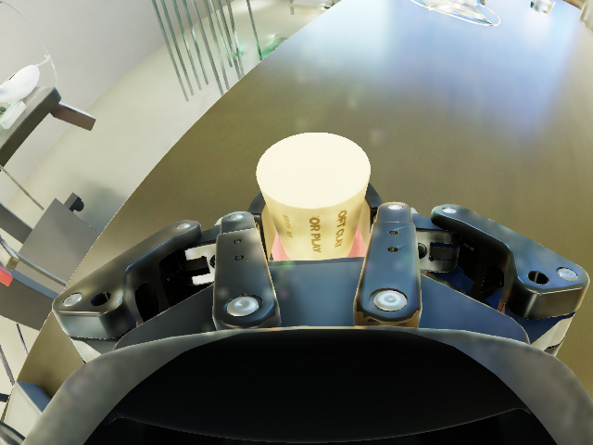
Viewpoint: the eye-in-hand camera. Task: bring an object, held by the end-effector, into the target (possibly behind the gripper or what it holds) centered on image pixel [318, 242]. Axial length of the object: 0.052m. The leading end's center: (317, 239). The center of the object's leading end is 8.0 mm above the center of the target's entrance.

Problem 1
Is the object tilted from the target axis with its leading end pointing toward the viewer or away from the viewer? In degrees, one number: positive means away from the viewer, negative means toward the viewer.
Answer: -7.8

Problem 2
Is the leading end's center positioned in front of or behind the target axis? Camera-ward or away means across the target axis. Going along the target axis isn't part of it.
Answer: in front
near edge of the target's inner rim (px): (320, 280)
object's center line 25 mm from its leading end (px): (315, 209)
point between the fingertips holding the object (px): (316, 204)
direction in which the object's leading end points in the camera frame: [0.09, 0.62, 0.78]
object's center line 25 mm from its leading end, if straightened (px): (316, 214)
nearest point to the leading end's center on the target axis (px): (318, 235)
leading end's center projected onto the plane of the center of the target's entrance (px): (318, 246)
